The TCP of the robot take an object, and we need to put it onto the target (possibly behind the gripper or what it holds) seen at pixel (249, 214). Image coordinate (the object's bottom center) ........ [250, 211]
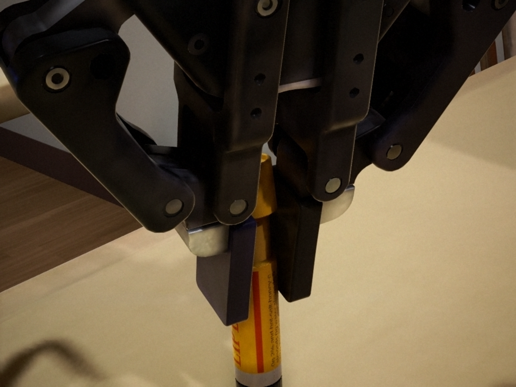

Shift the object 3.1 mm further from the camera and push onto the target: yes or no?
No. Tilt the object's upper end 4 deg to the right and 8 deg nearer to the camera, pivoting on its bottom. Then make that move, and push it straight on.
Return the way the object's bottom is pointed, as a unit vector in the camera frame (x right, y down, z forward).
[0.12, 0.95, 0.28]
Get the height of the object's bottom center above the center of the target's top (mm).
2.4 mm
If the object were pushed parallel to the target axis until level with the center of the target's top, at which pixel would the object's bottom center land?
[251, 219]
